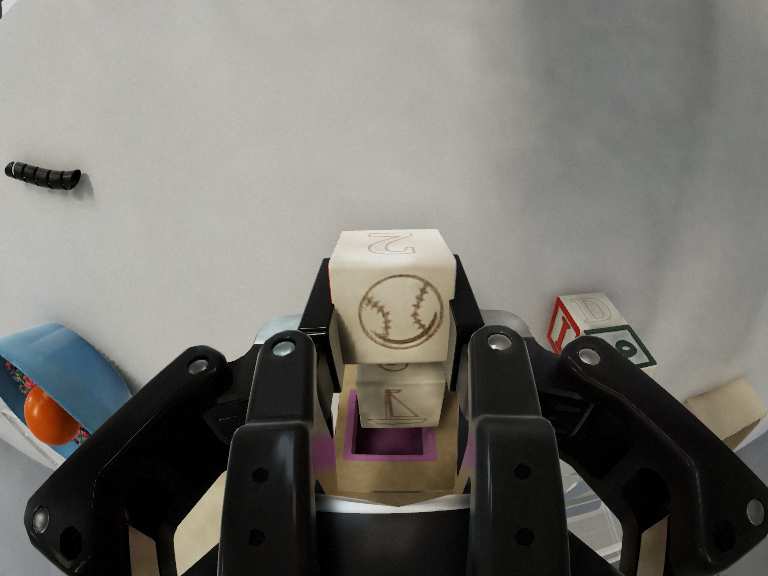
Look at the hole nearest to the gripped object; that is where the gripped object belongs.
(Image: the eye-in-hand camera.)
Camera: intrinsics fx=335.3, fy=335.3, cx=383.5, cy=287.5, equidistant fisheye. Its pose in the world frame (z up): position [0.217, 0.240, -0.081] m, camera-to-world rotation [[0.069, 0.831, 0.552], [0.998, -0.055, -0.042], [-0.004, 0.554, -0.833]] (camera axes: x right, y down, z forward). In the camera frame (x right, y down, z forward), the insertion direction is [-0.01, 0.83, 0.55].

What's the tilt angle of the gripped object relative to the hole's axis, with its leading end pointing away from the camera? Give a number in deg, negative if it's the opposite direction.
-8.8

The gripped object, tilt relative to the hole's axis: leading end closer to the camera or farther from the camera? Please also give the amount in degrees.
8.8° closer

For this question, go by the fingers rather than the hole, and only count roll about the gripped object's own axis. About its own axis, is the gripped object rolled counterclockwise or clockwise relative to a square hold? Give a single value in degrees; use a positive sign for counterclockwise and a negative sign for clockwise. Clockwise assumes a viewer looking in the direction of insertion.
+1.3

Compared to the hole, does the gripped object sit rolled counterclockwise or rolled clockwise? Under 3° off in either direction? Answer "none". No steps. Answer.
none

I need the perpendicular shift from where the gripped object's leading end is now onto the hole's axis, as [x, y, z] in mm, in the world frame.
[0.1, 0.6, -2.4]

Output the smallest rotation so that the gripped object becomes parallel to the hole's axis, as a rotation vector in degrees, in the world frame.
[1, 9, -2]

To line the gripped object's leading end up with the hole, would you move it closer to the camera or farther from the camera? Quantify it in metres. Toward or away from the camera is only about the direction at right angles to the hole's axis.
0.002 m farther

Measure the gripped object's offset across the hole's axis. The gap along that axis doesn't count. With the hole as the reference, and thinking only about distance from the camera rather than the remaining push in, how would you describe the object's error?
Closer to the camera than the target

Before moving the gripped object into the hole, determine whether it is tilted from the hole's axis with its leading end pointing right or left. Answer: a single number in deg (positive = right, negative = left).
+2.4

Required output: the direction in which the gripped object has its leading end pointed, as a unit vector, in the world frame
[0.99, -0.04, 0.16]

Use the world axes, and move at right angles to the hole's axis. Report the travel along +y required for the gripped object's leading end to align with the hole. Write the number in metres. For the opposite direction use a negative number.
+0.001

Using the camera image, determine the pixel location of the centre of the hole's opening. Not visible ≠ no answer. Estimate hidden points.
[390, 423]

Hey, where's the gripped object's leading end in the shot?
[392, 336]

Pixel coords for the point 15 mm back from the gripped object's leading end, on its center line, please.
[391, 292]

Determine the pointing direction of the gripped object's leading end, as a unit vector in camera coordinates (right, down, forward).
[0.02, 0.91, 0.42]

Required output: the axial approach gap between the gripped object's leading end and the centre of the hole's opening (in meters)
0.052

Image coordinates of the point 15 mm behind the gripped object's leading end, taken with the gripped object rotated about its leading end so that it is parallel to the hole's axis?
[394, 296]

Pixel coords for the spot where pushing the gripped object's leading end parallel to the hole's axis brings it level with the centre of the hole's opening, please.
[388, 428]

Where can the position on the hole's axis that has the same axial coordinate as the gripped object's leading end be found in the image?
[394, 331]
